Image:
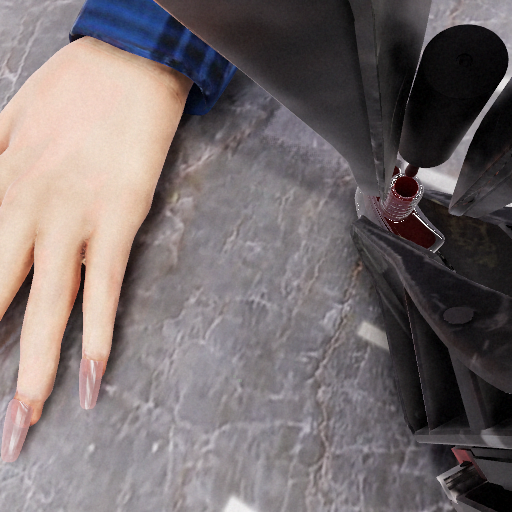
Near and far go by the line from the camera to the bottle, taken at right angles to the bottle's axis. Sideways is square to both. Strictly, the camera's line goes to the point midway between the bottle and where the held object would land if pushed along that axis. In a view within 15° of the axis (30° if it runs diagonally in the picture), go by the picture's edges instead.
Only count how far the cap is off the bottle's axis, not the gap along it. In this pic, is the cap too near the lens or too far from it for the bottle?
Too far

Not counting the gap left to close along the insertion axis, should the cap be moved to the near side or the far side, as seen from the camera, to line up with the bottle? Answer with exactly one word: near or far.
near

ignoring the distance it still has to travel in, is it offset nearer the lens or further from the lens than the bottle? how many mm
further from the lens, 5 mm

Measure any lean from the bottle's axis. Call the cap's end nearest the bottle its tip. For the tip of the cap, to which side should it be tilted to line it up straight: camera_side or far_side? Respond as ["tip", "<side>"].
["tip", "camera_side"]

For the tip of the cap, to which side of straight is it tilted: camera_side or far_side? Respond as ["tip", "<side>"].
["tip", "far_side"]
